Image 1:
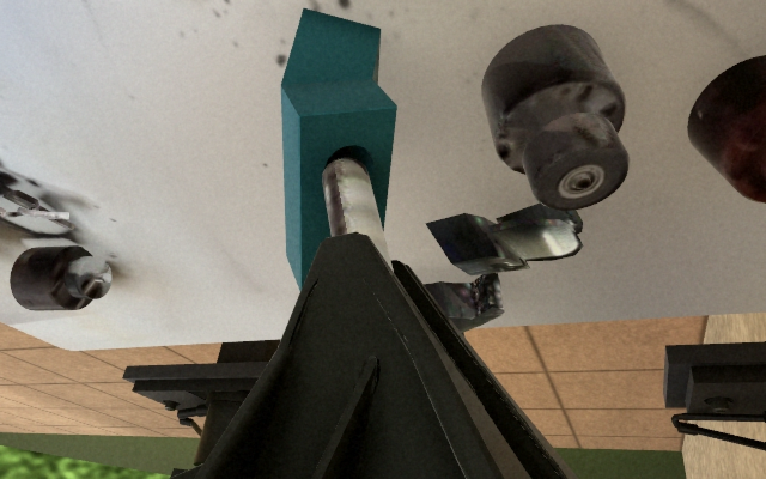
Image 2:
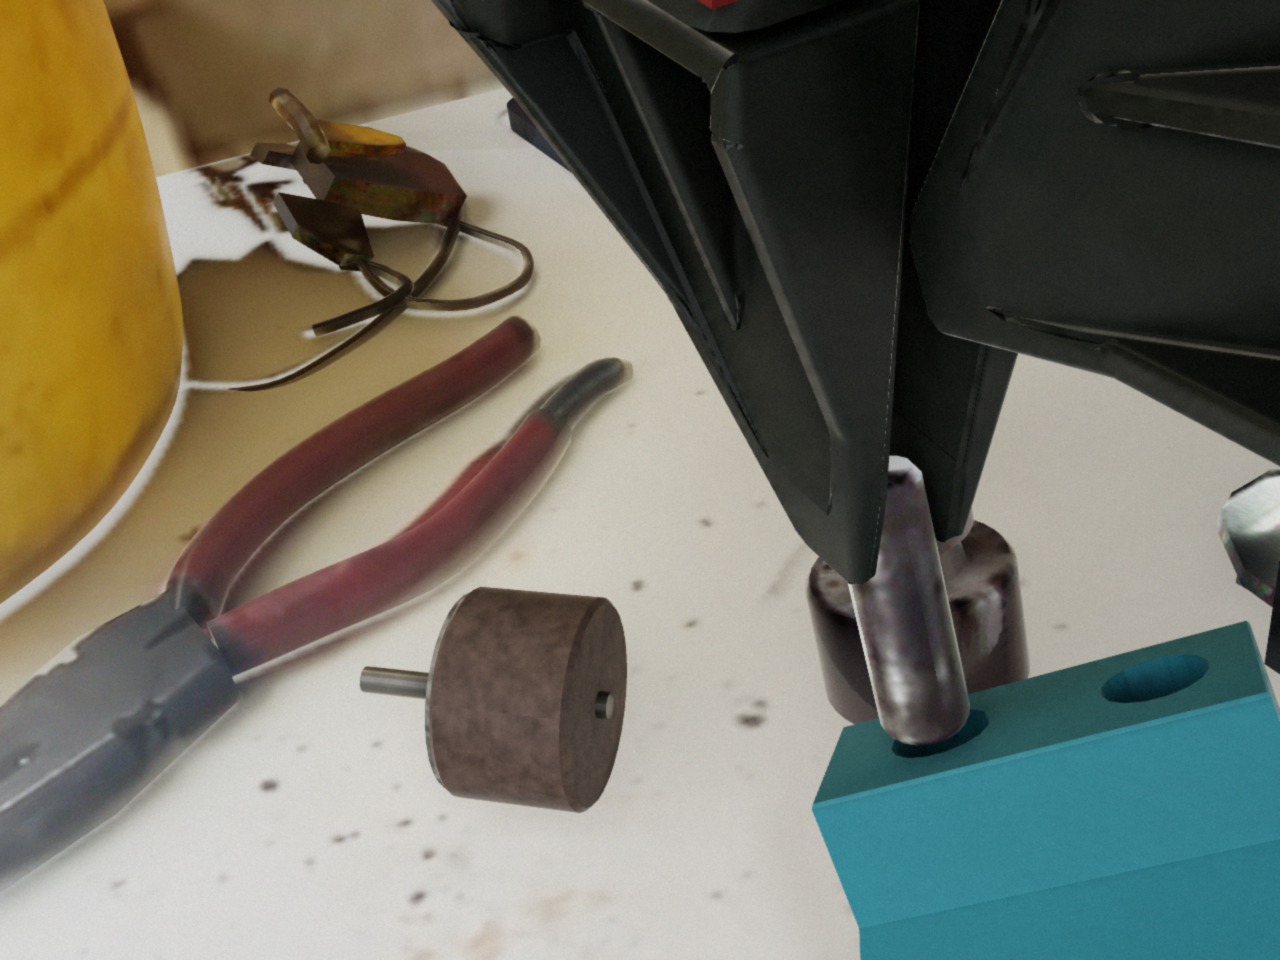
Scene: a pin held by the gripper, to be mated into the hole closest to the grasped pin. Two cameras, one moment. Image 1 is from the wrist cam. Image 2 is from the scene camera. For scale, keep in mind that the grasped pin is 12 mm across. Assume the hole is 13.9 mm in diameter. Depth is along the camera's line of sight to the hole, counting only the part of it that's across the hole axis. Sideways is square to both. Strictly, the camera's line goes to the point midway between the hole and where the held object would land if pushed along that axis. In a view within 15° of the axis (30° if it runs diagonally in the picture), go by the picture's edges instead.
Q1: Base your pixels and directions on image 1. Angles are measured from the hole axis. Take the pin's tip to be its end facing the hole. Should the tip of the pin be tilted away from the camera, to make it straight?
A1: Yes

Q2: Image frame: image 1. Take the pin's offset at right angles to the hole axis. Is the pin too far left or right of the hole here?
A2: left

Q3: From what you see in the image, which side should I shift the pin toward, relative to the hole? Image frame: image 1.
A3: The right

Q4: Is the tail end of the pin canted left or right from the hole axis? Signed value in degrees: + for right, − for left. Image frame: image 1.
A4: -13

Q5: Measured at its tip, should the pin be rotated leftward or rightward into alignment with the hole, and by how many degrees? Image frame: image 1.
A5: Leftward, 13°

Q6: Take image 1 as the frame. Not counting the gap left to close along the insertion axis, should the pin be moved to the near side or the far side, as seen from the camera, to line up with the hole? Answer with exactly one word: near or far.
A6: far

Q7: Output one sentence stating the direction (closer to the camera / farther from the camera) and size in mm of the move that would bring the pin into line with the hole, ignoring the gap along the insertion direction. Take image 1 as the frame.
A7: Move it 1.8 mm farther from the camera.
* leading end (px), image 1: x=344, y=172
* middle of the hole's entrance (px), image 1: x=349, y=168
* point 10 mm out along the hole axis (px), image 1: x=362, y=188
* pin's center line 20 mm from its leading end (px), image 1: x=356, y=228
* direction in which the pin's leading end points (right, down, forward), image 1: [-0.19, -0.74, 0.64]
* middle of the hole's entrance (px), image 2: x=940, y=733
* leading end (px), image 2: x=927, y=723
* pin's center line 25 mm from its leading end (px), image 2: x=890, y=560
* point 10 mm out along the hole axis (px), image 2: x=915, y=667
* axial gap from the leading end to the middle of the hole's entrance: 2.6 mm
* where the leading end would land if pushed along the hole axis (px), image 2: x=933, y=741
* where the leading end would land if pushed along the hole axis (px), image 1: x=341, y=167
